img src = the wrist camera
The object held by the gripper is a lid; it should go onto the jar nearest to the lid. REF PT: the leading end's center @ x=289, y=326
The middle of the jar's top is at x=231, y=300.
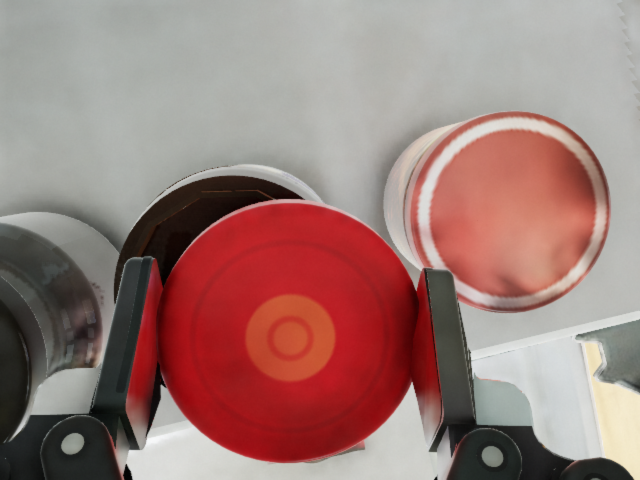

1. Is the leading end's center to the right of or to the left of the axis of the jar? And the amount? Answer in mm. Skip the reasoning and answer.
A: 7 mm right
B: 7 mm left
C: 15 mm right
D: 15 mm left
C

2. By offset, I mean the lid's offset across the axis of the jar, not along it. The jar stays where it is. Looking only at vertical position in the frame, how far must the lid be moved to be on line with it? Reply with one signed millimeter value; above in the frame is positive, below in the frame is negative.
+6 mm

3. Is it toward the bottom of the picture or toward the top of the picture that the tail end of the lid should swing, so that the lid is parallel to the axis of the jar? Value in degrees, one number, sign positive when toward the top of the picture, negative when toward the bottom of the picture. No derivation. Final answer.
1.3
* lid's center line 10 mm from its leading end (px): x=290, y=337
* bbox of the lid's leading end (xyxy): [161, 199, 414, 446]
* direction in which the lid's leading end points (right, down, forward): [-0.06, -0.13, 0.99]
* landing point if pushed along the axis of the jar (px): x=289, y=321
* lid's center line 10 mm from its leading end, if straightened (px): x=289, y=336
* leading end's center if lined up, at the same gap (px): x=229, y=304
